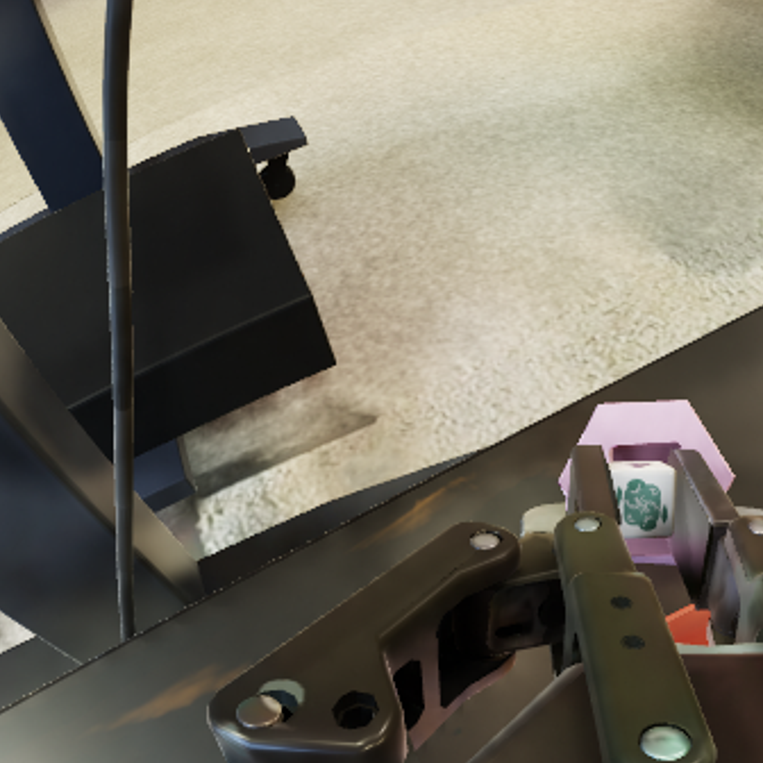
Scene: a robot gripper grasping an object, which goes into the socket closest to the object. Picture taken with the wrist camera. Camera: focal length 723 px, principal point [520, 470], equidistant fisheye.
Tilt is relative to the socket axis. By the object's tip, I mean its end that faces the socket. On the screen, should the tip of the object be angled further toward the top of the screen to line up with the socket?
No
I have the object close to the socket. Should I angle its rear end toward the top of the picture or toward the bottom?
Top
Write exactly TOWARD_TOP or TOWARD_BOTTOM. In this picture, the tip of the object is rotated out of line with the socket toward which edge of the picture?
TOWARD_TOP
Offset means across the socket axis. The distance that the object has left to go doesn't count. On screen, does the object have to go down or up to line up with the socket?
Up
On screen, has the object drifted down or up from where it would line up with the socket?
Down
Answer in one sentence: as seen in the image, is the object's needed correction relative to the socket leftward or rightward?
Its needed correction is rightward.
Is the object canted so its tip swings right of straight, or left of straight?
Left
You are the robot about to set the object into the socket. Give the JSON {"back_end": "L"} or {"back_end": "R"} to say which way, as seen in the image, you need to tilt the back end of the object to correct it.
{"back_end": "L"}
